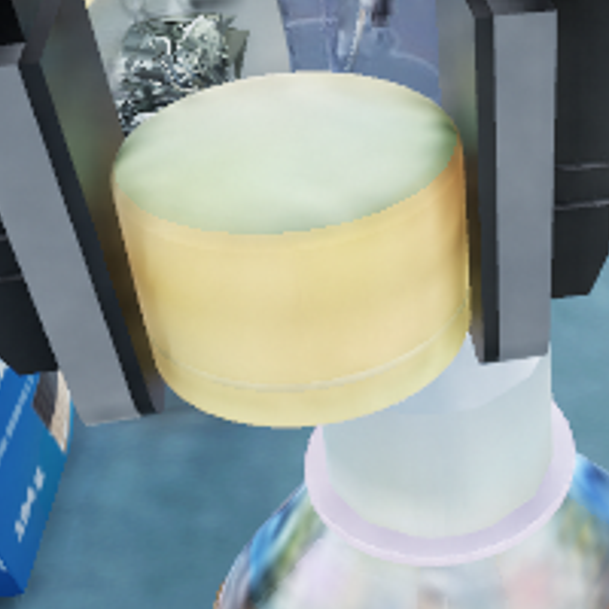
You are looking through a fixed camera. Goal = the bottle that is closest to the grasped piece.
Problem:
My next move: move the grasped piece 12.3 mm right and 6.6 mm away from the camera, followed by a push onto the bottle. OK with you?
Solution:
Yes. It's already straight, so go ahead.
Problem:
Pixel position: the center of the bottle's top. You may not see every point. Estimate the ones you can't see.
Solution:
(431, 332)
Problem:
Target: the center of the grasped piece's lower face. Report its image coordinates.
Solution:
(314, 322)
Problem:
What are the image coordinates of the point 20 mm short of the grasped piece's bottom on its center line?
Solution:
(286, 148)
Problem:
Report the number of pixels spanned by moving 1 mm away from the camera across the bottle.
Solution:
5.6
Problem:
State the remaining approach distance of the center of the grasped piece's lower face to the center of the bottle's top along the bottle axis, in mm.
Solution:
8.8 mm
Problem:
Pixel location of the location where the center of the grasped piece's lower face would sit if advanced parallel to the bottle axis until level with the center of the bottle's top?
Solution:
(326, 385)
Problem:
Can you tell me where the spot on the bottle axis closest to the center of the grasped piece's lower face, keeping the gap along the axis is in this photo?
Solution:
(425, 270)
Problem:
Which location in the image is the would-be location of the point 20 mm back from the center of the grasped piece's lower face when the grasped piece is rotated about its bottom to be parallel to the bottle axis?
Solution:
(283, 151)
